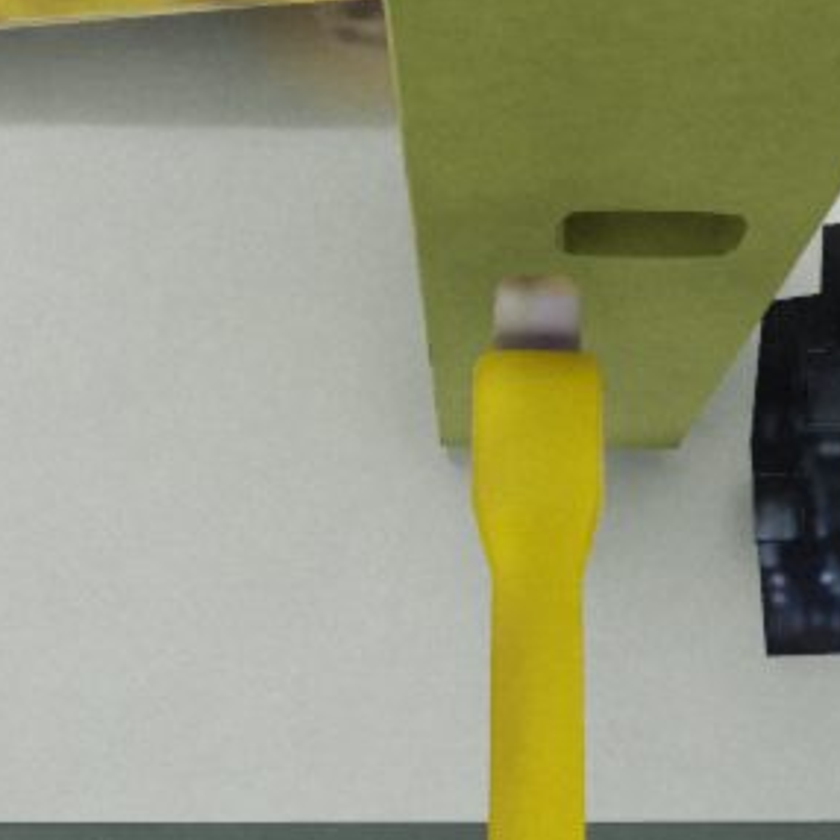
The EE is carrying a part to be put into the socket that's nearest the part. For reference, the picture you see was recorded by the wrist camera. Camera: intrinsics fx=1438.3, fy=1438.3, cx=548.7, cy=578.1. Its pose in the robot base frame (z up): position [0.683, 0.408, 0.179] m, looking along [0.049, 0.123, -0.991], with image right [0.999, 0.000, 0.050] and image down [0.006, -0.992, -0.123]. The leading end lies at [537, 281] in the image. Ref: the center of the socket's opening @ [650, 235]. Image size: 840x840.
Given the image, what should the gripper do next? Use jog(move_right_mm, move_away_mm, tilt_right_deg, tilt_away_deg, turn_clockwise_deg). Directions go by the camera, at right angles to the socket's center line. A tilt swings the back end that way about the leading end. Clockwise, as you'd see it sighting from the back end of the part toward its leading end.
jog(8.8, 7.1, -1, 14, 0)
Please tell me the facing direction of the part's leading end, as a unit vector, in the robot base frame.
[0.01, 0.97, -0.24]
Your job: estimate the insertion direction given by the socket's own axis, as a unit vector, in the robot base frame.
[0.00, 1.00, 0.00]
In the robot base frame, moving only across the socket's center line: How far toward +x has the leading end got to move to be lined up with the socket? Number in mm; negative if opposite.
9.4
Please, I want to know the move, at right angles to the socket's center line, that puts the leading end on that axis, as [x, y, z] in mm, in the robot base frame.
[9.4, 0.0, -6.4]
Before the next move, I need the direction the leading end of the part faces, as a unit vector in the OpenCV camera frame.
[0.00, -0.94, 0.35]
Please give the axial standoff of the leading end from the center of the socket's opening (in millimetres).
6.2 mm
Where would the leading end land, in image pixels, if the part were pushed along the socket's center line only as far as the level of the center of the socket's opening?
[537, 202]
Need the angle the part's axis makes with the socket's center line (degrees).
14°
